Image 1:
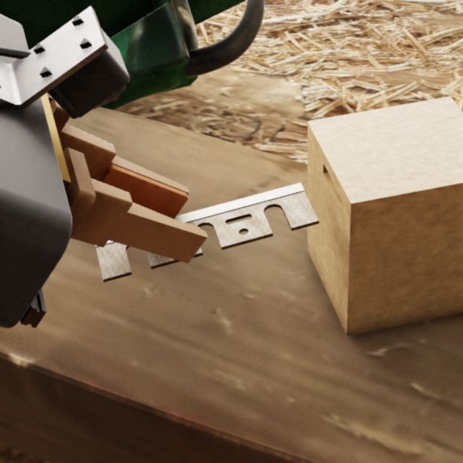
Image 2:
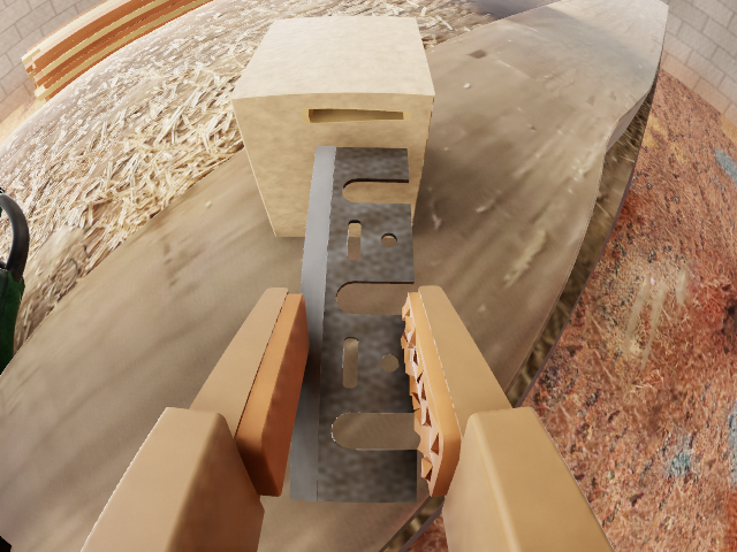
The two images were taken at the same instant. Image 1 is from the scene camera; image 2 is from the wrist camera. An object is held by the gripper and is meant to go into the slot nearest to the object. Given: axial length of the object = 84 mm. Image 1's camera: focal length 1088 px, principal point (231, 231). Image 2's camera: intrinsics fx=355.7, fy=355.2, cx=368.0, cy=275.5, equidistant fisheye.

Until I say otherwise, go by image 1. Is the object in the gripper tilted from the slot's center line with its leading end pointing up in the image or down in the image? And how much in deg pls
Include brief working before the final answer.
Leading end at (309, 203)
50 mm back along its center line: (185, 236)
If it were straight, that would be at (183, 226)
The difference has a component of 10.5 px down in the image
At about 2.62 px/mm, that's 10.5 / 2.62 = 4.0 mm
Its rear end leans asin(4.0 / 50) = 5° that way, so its leading end points up in the image
So: Up, 5 degrees

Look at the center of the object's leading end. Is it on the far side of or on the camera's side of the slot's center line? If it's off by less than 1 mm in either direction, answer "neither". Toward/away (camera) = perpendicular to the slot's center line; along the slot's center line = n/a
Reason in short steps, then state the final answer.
Image 1: leading end at (309, 203), slot at (333, 187)
Image 2: leading end at (361, 149), slot at (356, 115)
Let g be the gap along the axis, d the offset away from image 1's camera, and s the offset downward in image 1
s ≈ 4.3 mm
In image 1 it looks 10.0 mm out along the axis: 0.97 g + 0.25 d = 10.0
In image 2 it looks 2.0 mm across the axis (right is positive): -0.73 d + 0.68 s = 2.0
Solving: g = 10.0 mm, d = 1.3 mm
So: Far side

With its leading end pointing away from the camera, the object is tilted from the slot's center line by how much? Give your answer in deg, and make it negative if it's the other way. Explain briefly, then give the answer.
If it were straight, the object would be seen about 77° from end-on
It's seen about 81° from end-on
Its rear end leans 81 - 77 = 4° away from the camera, so its leading end points towards the camera
So: -4

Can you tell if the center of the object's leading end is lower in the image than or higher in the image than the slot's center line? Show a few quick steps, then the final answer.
Leading end at (309, 203), slot at (333, 187)
Gap along the axis ≈ 10.0 mm
Pushed straight in, it lands at (334, 198)
Its miss has a component of 11.1 px down in the image
Scale that way ≈ 2.57 px/mm
Offset = 11.1 / 2.57 = 4.3 mm
So: Lower
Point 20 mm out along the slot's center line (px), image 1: (283, 196)
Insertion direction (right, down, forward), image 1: [0.97, -0.18, 0.15]
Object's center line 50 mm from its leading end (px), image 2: (355, 334)
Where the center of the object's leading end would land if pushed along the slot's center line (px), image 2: (362, 126)

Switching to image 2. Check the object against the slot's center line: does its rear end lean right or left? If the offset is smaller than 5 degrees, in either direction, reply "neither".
neither
